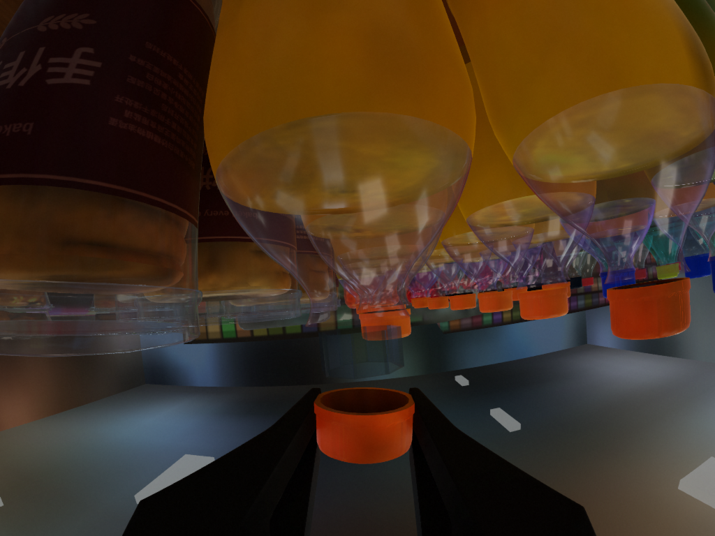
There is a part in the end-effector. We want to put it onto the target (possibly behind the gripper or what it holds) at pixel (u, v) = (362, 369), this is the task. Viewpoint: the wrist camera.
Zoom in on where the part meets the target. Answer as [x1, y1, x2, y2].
[280, 320, 440, 480]
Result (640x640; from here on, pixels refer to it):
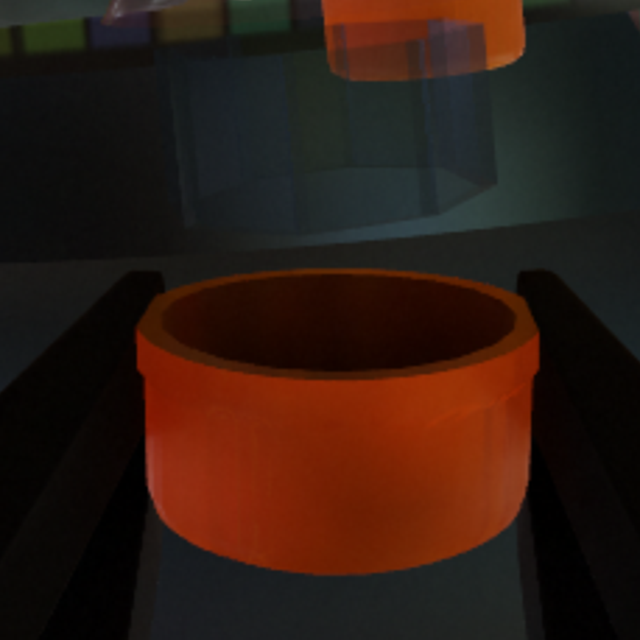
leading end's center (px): (338, 316)
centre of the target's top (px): (330, 195)
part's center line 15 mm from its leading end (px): (337, 489)
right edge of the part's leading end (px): (539, 311)
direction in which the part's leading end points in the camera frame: [0.00, -0.99, 0.11]
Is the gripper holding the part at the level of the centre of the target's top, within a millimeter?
no
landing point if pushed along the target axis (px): (327, 202)
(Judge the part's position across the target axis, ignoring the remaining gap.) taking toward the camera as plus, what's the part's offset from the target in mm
+2.5 mm
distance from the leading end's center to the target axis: 2.5 mm
